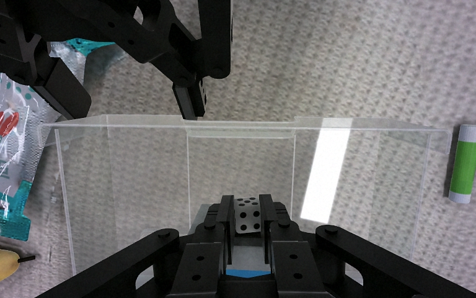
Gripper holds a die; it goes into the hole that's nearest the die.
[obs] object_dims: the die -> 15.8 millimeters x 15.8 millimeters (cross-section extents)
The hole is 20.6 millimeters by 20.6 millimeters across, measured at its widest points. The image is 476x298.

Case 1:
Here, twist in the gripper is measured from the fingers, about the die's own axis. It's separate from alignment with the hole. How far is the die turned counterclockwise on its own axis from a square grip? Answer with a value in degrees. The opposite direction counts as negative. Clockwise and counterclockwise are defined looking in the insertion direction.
9
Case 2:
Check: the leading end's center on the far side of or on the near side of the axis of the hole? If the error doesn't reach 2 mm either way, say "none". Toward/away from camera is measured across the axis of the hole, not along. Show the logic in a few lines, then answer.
Leading end at [248, 226], hole at [250, 227]
Gap along the axis ≈ 4.4 mm
Pushed straight in, it lands at [247, 233]
Its miss has a component of 6.4 px to the near side
Scale that way ≈ 0.83 px/mm
Offset = 6.4 / 0.83 = 7.7 mm
So: Near side
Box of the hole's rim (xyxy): [233, 219, 268, 236]
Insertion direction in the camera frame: [-0.02, 0.98, 0.19]
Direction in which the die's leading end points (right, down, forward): [0.04, 0.98, 0.21]
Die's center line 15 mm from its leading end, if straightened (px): [248, 202]
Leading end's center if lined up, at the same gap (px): [250, 220]
